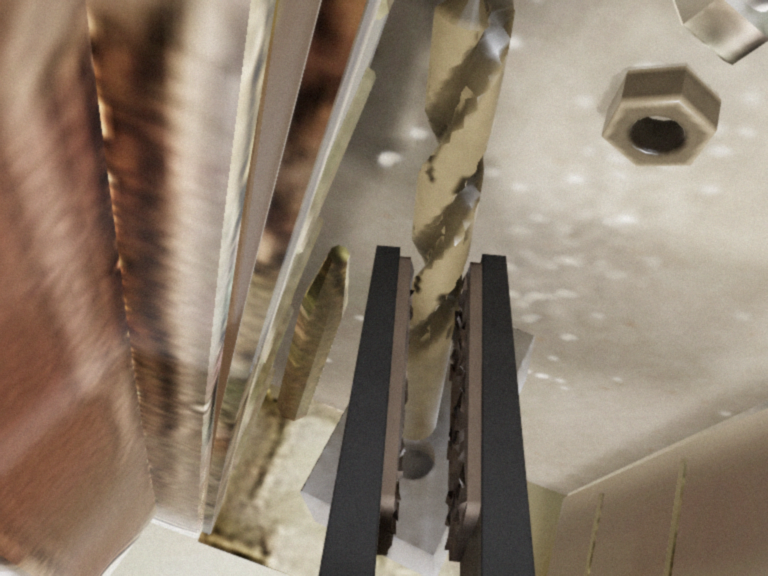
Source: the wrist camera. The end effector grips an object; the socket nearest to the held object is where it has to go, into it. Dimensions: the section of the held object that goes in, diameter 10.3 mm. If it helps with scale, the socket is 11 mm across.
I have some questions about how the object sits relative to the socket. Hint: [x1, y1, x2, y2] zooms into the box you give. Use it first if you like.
[340, 310, 540, 510]
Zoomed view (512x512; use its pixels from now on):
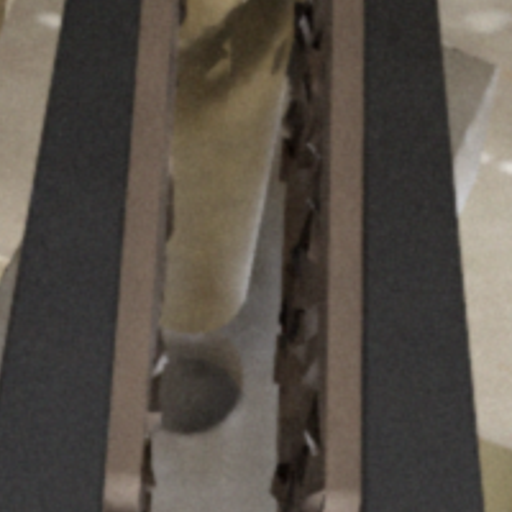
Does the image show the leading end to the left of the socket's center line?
No
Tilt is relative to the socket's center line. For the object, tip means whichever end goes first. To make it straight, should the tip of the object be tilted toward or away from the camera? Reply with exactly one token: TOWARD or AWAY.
AWAY
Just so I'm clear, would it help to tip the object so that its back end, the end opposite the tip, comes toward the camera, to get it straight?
Yes
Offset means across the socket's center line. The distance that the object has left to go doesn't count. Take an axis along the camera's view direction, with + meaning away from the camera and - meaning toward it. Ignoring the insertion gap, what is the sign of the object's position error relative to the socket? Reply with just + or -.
+
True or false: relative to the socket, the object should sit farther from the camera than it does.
False
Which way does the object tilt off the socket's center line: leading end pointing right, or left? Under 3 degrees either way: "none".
Left
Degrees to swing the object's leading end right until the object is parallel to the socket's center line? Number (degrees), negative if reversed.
6.1
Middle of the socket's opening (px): [185, 376]
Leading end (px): [190, 287]
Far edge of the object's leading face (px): [185, 237]
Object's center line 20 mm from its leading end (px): [206, 179]
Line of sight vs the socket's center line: 18.4 degrees
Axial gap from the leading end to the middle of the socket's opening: 5.4 mm
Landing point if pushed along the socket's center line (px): [192, 307]
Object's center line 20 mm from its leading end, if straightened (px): [183, 203]
